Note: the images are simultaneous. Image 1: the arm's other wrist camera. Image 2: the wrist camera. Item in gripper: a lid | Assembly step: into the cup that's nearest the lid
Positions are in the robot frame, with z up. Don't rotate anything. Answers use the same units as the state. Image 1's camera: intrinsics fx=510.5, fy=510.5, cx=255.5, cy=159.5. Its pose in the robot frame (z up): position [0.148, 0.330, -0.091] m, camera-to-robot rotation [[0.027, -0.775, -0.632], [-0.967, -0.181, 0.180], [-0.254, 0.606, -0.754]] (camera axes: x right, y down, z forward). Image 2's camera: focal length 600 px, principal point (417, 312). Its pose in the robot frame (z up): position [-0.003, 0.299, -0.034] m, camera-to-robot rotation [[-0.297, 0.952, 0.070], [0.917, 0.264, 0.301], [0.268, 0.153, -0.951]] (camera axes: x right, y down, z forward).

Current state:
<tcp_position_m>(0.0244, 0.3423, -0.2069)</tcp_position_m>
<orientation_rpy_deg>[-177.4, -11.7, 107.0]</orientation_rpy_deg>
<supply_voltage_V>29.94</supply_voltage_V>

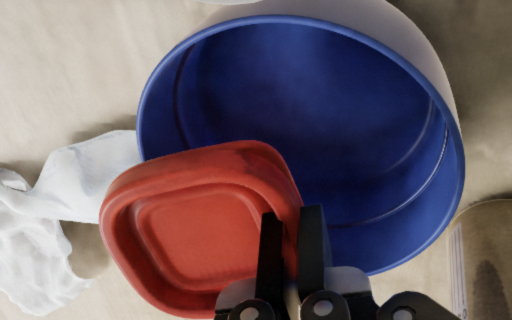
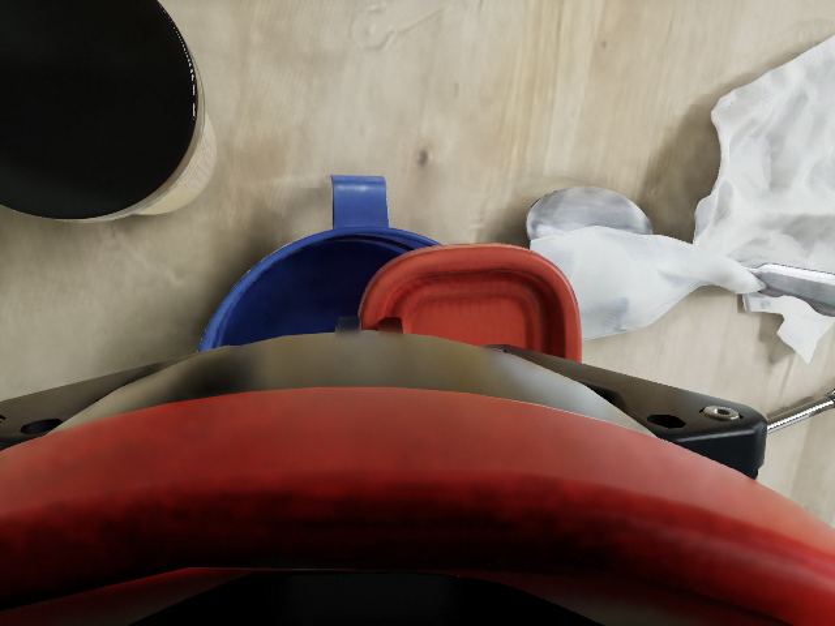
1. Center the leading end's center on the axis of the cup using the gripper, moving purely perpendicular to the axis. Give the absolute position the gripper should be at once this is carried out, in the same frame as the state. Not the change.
(0.0452, 0.3202, -0.2069)
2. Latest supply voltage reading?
29.94 V
